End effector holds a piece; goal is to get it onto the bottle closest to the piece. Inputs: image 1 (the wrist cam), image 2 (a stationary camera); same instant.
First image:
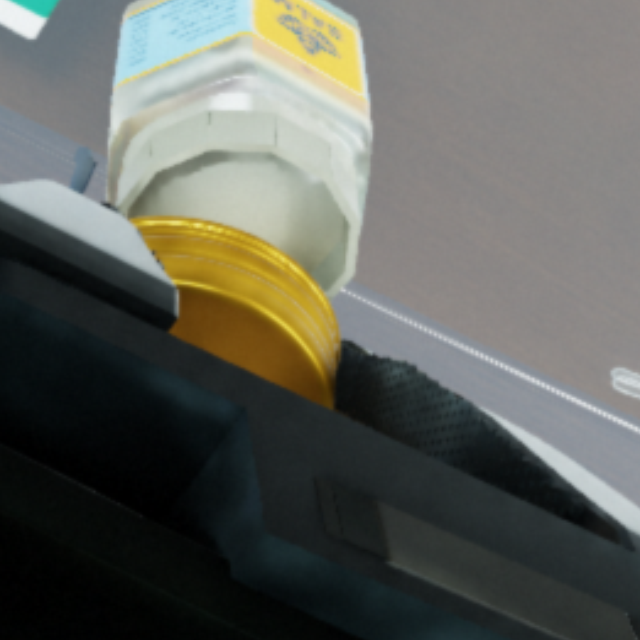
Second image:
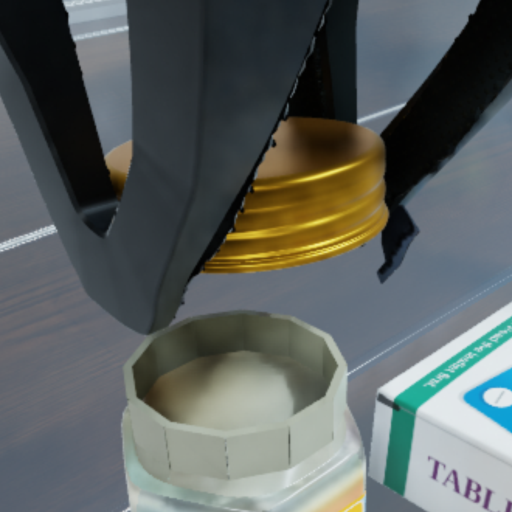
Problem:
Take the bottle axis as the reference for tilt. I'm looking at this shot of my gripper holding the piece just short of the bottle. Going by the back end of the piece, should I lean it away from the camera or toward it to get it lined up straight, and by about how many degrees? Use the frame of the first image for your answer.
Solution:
Toward the camera, 4°
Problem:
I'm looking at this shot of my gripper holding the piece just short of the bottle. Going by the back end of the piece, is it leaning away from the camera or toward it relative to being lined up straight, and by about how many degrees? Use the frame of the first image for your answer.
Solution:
Away from the camera, 4°
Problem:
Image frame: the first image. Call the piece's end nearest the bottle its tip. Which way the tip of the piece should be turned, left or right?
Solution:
It should be turned to the left.
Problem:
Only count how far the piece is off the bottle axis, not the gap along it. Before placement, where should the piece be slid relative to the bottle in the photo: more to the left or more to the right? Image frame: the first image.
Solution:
It should be slid more to the right.
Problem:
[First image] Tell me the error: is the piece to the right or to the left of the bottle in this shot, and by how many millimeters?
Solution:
To the left, 6.9 millimeters
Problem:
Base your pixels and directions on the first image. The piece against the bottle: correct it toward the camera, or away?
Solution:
away
